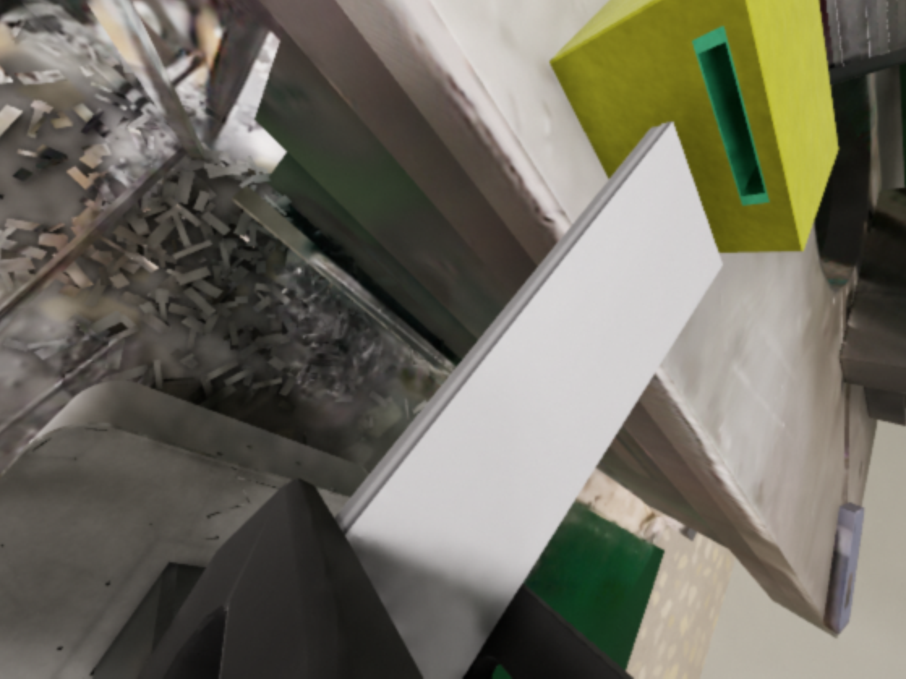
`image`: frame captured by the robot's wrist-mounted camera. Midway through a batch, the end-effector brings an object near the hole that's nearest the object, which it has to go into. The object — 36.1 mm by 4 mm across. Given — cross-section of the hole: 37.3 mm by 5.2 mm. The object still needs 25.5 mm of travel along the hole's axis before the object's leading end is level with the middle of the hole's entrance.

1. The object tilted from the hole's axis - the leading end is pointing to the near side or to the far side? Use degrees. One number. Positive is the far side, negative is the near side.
-5
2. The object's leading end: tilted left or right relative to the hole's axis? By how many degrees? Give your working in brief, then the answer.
Leading end at [691, 202]
50 mm back along its center line: [546, 407]
If it were straight, that would be at [572, 419]
The difference has a component of 29.7 px left
At about 6.63 px/mm, that's 29.7 / 6.63 = 4.5 mm
Its back end leans asin(4.5 / 50) = 5° that way, so its leading end points right
Final answer: 5 degrees right
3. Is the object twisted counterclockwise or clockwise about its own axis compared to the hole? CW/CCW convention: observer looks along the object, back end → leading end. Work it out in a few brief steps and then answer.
Across its leading end, its midline runs from [681, 202] to [701, 202]
Matched to the hole, that would run from [681, 203] to [701, 202]
So it's rolled about 2° clockwise
Final answer: clockwise
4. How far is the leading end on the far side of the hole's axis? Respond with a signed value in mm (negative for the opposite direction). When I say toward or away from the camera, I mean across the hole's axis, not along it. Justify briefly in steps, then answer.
Leading end at [691, 202], hole at [734, 129]
Gap along the axis ≈ 25.5 mm
Pushed straight in, it lands at [731, 129]
Its miss has a component of 1.1 px to the far side
Scale that way ≈ 4.36 px/mm
Offset = 1.1 / 4.36 = 0.3 mm
Final answer: +0.3
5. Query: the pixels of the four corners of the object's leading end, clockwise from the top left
[652, 125], [672, 121], [722, 265], [704, 263]
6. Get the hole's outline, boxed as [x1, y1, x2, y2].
[698, 42, 765, 196]
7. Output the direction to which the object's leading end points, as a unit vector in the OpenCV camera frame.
[0.62, -0.74, 0.27]
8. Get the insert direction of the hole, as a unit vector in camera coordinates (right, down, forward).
[0.55, -0.74, 0.38]
